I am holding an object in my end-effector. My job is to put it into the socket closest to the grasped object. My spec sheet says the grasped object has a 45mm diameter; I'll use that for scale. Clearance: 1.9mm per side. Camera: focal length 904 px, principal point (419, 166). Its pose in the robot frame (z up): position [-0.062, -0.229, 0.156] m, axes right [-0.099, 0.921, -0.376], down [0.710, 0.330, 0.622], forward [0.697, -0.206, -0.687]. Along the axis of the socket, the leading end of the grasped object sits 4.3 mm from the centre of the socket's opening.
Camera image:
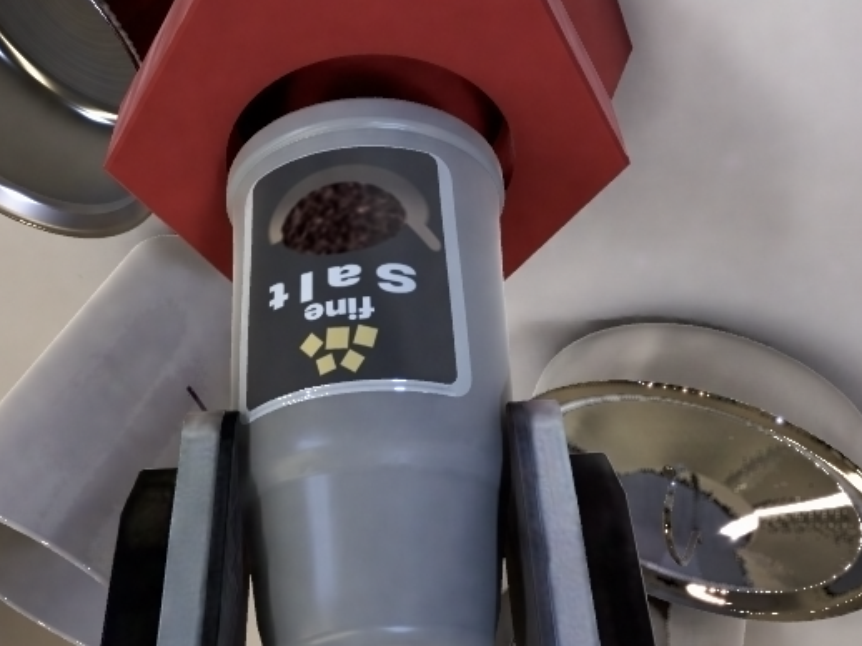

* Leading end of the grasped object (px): (366, 184)
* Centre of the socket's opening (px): (372, 168)
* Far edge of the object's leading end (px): (368, 257)
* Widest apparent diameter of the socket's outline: 288 px
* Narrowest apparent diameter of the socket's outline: 205 px
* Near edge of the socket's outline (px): (369, 54)
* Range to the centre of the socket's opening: 15.4 cm
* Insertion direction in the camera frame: [-0.05, -0.70, 0.71]
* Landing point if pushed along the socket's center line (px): (366, 166)

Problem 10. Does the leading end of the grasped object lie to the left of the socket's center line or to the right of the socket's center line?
Left

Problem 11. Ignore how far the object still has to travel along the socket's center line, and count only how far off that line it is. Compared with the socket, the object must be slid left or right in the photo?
Right

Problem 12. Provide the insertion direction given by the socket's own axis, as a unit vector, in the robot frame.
[0.00, -0.43, -0.90]

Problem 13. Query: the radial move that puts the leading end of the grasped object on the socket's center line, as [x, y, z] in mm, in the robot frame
[0.5, 0.9, -0.4]

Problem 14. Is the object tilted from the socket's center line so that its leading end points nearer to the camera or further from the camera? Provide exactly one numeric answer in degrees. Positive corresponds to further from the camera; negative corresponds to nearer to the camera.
-7

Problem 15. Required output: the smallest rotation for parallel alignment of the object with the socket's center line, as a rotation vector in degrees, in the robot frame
[1, -6, 3]
